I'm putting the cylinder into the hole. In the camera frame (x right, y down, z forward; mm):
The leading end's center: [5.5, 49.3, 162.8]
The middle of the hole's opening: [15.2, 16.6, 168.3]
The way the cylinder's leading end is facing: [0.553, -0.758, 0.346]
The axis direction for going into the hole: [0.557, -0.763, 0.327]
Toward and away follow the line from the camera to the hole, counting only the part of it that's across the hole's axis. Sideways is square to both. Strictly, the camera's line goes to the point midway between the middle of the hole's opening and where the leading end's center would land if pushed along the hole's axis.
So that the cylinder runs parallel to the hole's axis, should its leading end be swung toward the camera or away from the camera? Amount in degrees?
1.1 degrees toward
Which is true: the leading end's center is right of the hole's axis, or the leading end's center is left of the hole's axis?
Right
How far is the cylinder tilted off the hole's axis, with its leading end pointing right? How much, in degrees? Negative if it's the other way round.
-0.2
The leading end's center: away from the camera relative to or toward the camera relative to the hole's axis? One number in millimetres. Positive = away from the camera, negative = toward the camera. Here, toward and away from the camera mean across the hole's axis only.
7.2
